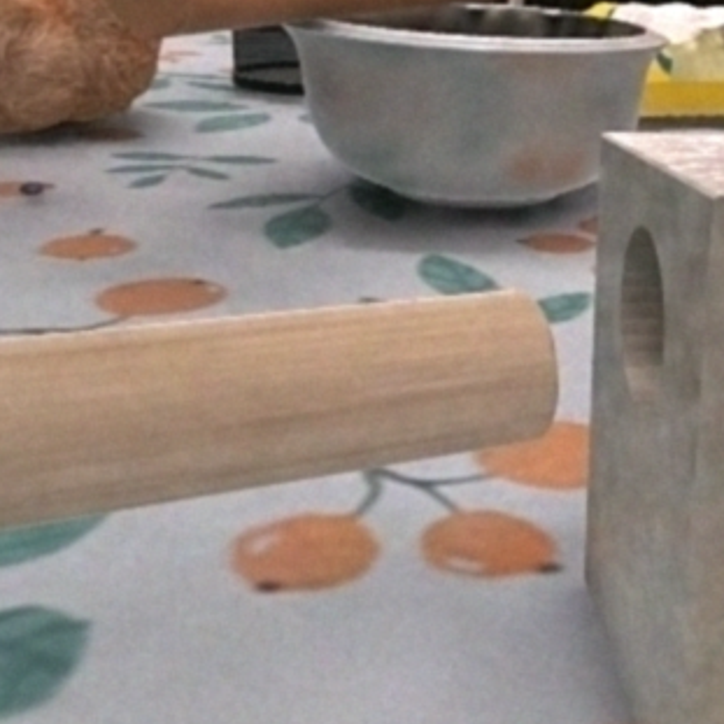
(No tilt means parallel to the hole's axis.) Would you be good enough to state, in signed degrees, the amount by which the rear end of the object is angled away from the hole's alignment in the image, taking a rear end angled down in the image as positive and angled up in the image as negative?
+5°
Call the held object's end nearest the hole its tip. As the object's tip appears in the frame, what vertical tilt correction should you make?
Tip tilted down
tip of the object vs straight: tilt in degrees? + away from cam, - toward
+13°
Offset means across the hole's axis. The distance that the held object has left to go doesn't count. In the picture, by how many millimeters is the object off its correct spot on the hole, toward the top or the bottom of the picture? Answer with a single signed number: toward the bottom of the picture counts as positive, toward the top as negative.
+5.0 mm
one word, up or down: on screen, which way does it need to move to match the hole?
up
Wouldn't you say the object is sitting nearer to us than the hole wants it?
Yes
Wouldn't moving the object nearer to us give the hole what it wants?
No
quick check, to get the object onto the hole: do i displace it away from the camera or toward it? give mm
away from the camera, 4.5 mm
